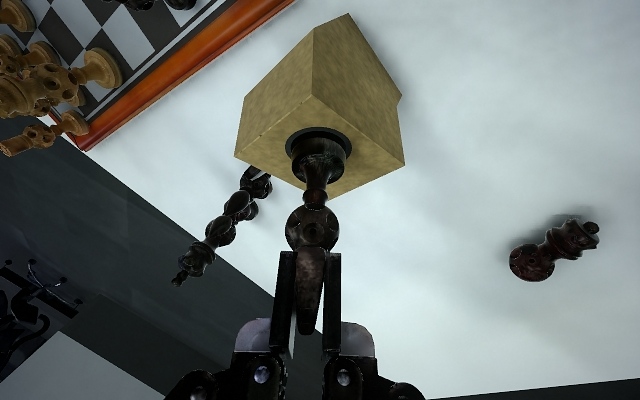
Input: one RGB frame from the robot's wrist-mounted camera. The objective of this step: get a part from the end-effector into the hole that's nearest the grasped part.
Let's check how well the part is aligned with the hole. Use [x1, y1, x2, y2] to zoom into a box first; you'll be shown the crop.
[200, 70, 530, 400]
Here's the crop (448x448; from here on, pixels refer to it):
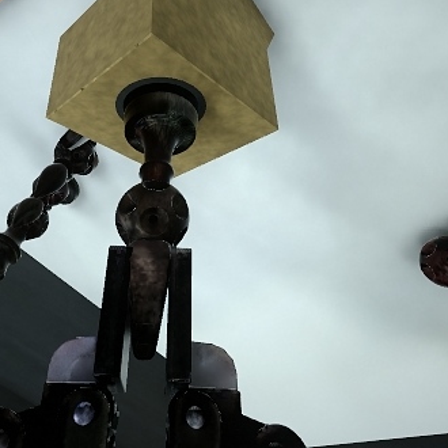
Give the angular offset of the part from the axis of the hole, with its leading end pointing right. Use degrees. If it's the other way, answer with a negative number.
1.3
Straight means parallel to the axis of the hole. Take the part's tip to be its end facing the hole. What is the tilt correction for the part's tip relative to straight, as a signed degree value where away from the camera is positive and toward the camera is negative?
-8.0°
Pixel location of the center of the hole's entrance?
[160, 108]
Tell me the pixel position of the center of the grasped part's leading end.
[160, 117]
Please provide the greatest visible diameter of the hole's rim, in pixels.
76
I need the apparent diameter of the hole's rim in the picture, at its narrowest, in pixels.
47
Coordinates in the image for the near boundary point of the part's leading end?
[161, 89]
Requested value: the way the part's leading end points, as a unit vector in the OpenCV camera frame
[0.03, -0.80, 0.59]
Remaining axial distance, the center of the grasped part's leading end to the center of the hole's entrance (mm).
6 mm
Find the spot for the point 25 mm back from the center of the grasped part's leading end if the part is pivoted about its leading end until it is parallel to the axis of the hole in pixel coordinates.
[160, 171]
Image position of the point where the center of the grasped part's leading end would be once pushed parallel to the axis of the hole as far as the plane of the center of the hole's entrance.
[161, 105]
